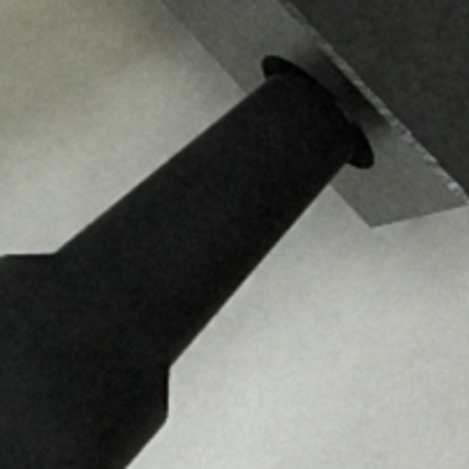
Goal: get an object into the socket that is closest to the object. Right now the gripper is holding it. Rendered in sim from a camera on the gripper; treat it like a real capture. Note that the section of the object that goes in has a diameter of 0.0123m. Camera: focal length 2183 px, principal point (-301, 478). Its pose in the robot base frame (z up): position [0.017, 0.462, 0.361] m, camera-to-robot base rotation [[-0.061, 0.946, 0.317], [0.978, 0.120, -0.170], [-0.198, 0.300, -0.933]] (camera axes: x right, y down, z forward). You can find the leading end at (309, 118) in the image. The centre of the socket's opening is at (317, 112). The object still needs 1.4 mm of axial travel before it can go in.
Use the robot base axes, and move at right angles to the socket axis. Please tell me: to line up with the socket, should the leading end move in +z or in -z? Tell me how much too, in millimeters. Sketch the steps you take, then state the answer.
Move down in the image ≈ 0.1 mm, along [0.62, 0.77, 0.15]
Move away from the camera ≈ 1.9 mm, along [0.35, -0.10, -0.93]
z: 0.1 × 0.15 + 1.9 × -0.93 = -1.8 mm
Answer: -z, 1.8 mm
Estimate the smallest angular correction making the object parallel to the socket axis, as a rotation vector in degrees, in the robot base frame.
[8, 9, 1]
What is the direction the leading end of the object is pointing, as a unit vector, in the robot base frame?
[-0.62, 0.59, -0.52]
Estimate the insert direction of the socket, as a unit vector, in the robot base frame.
[-0.70, 0.63, -0.33]
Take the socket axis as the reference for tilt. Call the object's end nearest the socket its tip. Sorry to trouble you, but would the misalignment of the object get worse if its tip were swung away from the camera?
Yes
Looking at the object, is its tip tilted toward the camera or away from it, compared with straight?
away
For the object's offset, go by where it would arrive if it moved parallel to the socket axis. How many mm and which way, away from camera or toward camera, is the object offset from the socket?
1.9 mm toward the camera.
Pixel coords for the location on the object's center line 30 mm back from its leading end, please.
(74, 344)
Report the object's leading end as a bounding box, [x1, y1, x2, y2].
[263, 71, 356, 163]
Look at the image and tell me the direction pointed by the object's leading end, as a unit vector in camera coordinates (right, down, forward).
[0.72, -0.67, 0.19]
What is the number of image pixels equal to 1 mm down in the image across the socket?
11.4
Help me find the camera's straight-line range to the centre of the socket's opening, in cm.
20.3 cm
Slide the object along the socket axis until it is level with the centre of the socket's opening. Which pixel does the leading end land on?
(321, 107)
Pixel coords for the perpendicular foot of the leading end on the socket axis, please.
(305, 123)
